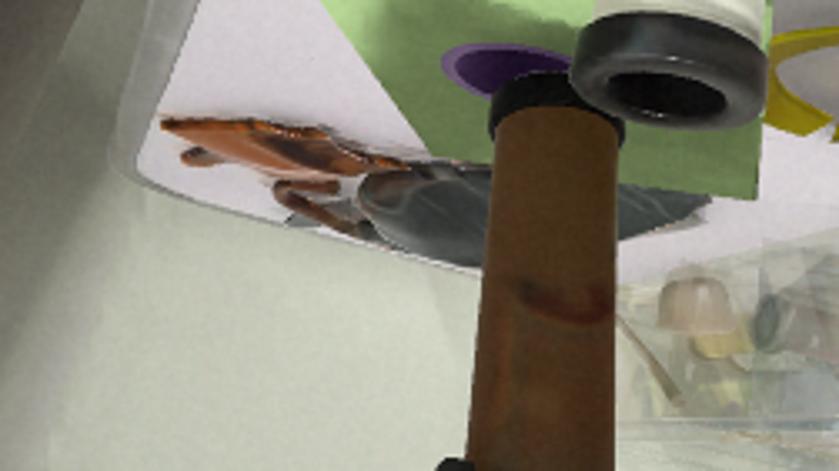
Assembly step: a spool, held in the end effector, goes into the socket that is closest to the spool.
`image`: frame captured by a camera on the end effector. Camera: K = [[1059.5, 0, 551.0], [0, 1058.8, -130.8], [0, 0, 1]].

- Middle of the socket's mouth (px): (530, 81)
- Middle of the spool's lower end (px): (558, 105)
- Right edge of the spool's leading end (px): (626, 112)
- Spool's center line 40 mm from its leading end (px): (540, 425)
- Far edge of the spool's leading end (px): (552, 139)
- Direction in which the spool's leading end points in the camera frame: [0.05, -0.73, 0.68]
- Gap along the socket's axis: 2.9 mm
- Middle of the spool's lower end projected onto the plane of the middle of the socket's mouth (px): (562, 85)
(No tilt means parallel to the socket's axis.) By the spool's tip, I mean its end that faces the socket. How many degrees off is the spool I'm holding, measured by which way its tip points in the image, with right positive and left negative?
-6.1°
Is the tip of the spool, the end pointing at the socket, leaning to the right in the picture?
No
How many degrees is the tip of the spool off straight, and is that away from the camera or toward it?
12.0°, away from the camera
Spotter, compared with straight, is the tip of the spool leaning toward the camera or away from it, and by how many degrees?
Away from the camera, 12.0°
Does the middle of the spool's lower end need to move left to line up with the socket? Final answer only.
Yes
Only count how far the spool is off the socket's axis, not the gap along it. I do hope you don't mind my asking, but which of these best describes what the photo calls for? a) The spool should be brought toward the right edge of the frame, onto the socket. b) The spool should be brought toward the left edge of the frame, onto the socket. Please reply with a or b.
b
